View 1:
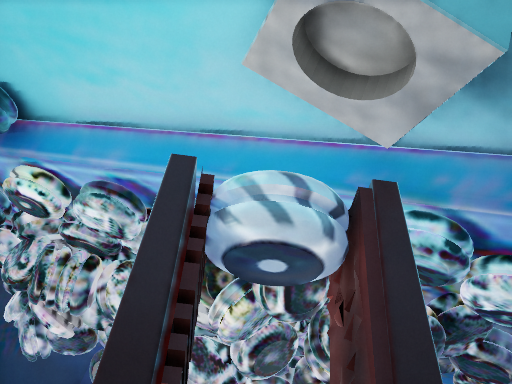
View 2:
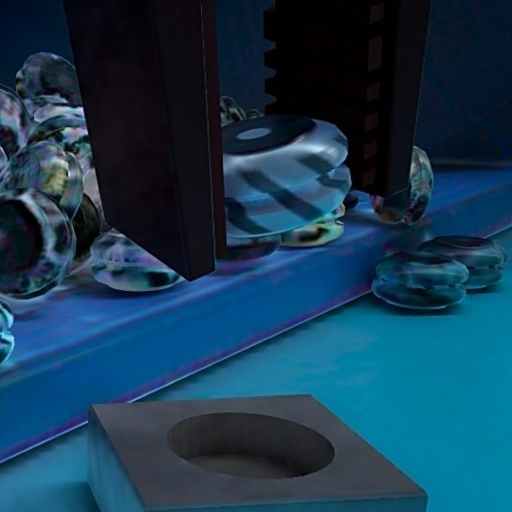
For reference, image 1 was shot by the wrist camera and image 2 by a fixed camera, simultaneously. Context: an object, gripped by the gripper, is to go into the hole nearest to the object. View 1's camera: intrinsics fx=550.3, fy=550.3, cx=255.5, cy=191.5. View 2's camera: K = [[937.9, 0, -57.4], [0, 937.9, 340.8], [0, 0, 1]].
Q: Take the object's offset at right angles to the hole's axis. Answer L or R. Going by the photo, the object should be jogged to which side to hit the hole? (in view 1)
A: R
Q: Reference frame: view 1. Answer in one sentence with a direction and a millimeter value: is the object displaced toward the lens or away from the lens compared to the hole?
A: It is displaced 3.5 mm away from the lens.
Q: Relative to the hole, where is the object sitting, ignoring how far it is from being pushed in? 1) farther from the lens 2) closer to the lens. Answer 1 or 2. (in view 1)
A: 1
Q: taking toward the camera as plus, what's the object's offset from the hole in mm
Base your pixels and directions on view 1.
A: -3.5 mm
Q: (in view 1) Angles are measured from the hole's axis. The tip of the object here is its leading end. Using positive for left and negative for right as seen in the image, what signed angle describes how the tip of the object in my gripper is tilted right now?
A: 15°
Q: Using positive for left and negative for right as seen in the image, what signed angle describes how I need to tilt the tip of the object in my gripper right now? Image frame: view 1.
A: -15°
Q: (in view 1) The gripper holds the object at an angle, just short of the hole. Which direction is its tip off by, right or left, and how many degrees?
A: Left, 15 degrees
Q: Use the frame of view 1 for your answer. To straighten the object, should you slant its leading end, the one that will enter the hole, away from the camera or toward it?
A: toward
